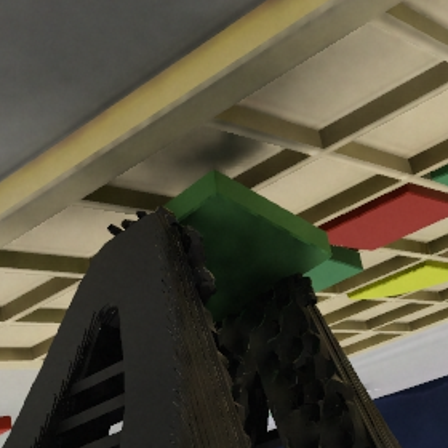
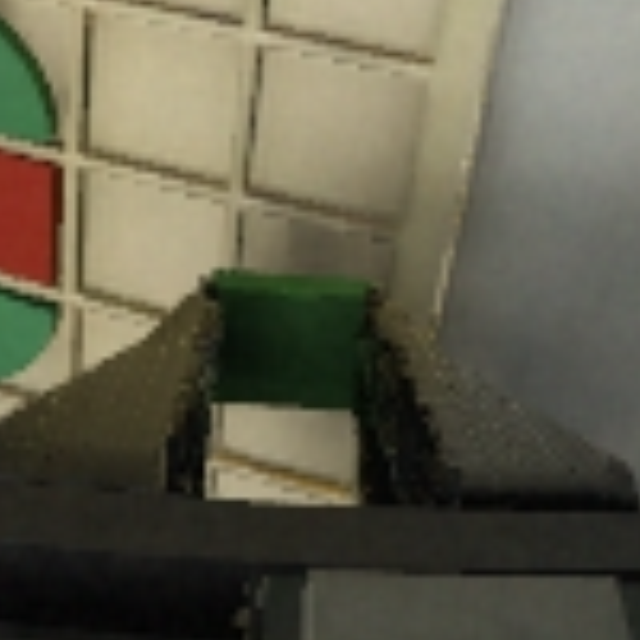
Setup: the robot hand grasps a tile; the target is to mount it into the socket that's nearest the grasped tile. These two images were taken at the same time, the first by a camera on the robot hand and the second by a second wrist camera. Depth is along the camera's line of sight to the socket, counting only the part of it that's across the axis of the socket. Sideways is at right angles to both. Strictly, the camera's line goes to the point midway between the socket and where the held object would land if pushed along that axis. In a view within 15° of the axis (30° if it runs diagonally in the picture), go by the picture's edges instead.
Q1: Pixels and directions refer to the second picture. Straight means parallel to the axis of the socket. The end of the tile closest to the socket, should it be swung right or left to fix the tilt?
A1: It should be swung right.

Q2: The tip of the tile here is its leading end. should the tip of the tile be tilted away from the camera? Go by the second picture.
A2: yes

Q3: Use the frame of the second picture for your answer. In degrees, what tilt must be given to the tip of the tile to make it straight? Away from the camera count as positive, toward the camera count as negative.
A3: +2°
